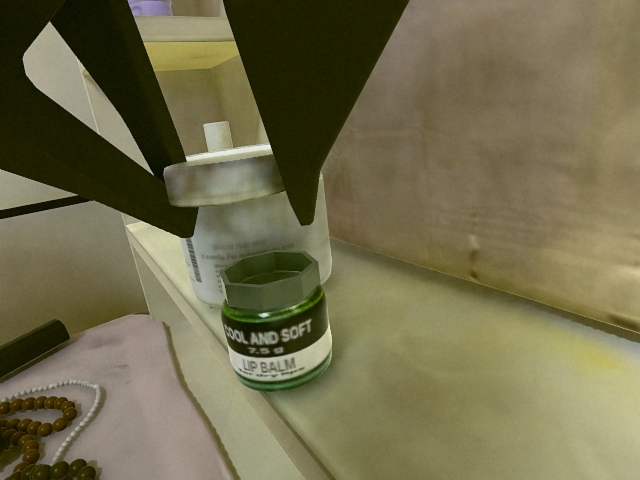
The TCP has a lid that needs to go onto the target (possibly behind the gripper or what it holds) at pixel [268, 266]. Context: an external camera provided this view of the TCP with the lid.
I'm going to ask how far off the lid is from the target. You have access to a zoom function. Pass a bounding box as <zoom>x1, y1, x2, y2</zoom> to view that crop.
<zoom>130, 90, 360, 320</zoom>
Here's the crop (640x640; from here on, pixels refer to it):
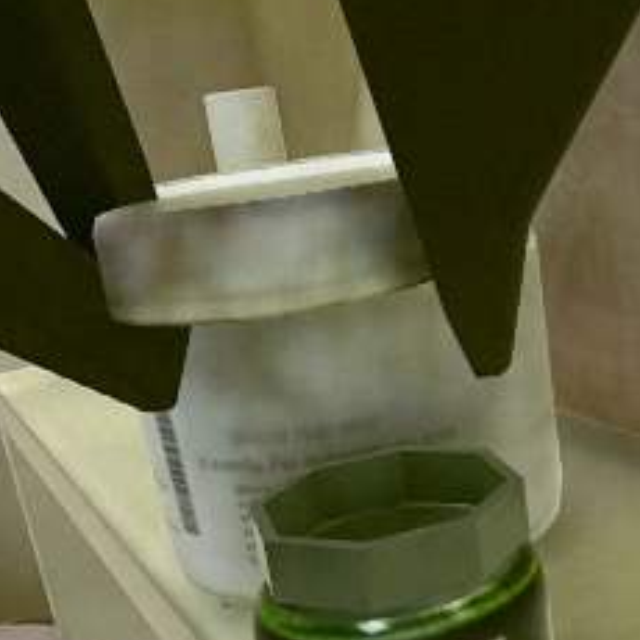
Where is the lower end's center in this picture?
(292, 287)
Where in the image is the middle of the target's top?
(384, 491)
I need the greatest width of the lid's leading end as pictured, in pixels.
355 px
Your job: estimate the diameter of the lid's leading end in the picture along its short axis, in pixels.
49 px
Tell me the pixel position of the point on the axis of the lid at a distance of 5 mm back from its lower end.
(282, 233)
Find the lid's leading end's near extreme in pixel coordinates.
(292, 315)
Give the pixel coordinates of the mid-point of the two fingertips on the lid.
(329, 345)
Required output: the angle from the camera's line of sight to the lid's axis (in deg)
82°
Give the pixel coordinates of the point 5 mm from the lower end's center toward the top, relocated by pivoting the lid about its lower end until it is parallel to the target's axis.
(282, 233)
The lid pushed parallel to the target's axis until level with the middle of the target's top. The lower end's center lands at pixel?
(330, 495)
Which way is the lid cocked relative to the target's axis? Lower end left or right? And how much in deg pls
0°
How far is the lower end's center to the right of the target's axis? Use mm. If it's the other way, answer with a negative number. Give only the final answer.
-5.3
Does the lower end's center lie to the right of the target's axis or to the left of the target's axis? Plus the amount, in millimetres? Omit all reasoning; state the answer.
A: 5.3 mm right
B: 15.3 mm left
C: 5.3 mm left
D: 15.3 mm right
C
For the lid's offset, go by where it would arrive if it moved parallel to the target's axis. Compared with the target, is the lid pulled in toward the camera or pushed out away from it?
Pushed out
